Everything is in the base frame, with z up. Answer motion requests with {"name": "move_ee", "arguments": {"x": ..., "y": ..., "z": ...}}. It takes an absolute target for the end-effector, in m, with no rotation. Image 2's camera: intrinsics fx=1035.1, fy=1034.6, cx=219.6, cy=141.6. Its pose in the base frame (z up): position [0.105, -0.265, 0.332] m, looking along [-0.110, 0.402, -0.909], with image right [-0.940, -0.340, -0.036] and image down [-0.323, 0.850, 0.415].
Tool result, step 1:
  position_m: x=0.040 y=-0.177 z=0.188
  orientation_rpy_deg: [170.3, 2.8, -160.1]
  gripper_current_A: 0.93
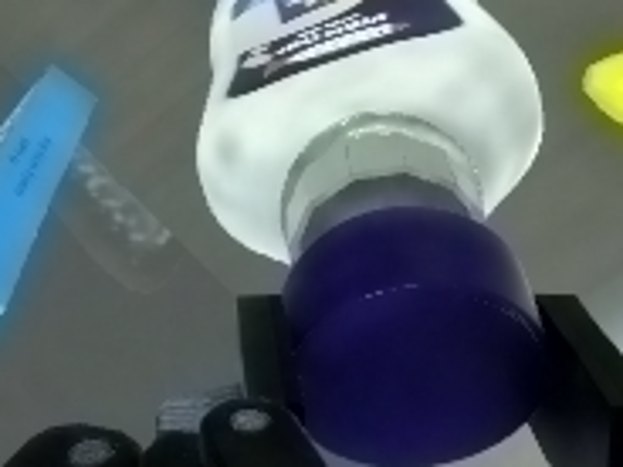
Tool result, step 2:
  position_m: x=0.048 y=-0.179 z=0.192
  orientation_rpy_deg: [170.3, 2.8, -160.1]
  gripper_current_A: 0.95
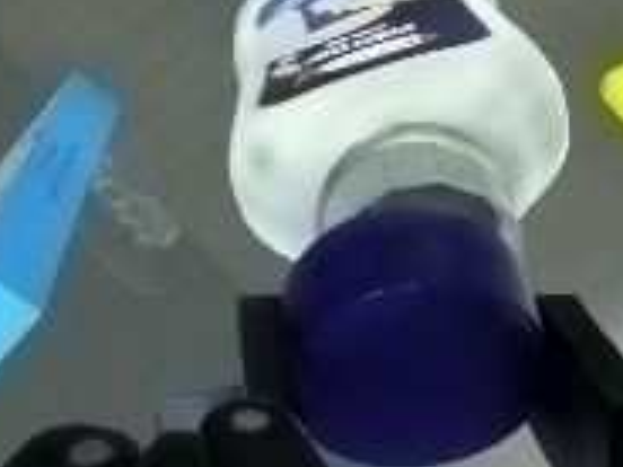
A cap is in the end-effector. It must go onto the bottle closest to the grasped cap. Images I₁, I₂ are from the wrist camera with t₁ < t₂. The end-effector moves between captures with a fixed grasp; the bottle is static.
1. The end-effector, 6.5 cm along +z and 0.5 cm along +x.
{"name": "move_ee", "arguments": {"x": 0.053, "y": -0.179, "z": 0.257}}
